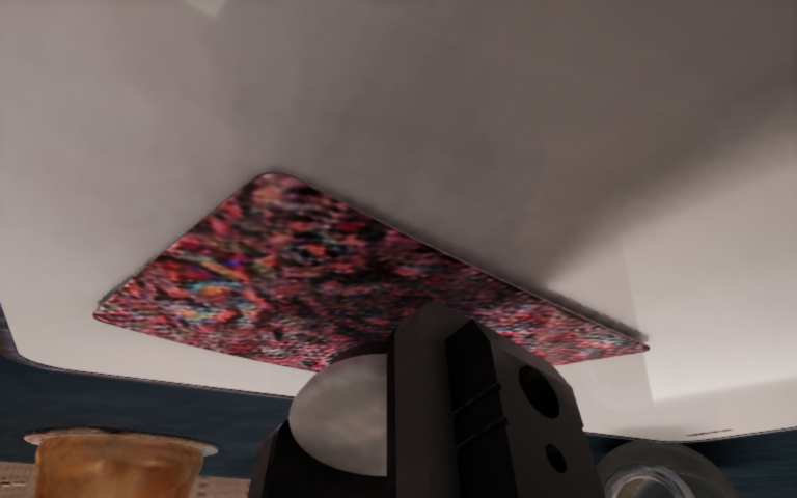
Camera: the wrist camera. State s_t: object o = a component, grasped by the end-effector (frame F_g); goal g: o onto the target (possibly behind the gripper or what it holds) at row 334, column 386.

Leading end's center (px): (386, 379)
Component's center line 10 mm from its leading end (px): (384, 436)
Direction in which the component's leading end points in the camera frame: [0.00, -0.65, 0.76]
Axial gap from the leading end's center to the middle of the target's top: 8.8 mm
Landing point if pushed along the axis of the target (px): (387, 327)
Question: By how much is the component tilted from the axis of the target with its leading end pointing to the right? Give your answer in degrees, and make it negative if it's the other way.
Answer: -0.4
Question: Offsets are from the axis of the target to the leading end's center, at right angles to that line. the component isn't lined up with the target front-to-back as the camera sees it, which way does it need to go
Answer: back, away from the camera
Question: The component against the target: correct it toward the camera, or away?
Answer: away
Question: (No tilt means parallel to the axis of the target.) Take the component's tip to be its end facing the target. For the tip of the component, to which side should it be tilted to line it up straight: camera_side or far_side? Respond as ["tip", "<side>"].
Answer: ["tip", "camera_side"]
